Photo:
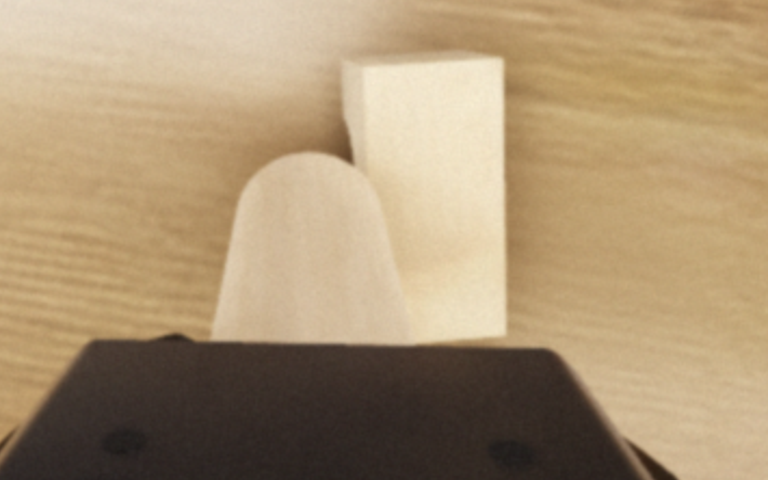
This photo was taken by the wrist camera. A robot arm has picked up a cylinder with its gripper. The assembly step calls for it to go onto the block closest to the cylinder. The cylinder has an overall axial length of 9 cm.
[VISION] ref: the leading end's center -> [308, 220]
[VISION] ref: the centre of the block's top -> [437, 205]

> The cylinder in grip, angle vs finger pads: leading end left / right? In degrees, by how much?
left, 2 degrees

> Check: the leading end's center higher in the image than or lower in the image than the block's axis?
lower

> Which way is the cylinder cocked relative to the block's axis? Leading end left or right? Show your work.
Leading end at [308, 220]
30 mm back along its center line: [310, 285]
If it were straight, that would be at [329, 265]
The difference has a component of 18.4 px left
At about 5.79 px/mm, that's 18.4 / 5.79 = 3.2 mm
Its tail end leans asin(3.2 / 30) = 6° that way, so its leading end points right
So: right

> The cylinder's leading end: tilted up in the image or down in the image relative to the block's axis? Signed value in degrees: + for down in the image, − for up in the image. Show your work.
Leading end at [308, 220]
30 mm back along its center line: [310, 285]
If it were straight, that would be at [329, 265]
The difference has a component of 20.7 px down in the image
At about 5.6 px/mm, that's 20.7 / 5.6 = 3.7 mm
Its tail end leans asin(3.7 / 30) = 7° that way, so its leading end points up in the image
So: -7
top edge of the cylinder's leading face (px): [309, 151]
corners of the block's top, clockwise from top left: [362, 66], [503, 56], [507, 337], [373, 348]
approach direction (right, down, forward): [-0.06, -0.15, 0.99]
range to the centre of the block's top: 18.9 cm
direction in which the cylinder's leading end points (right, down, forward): [0.05, -0.28, 0.96]
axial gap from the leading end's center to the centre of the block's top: 5.5 mm
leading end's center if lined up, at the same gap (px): [444, 212]
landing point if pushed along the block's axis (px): [305, 213]
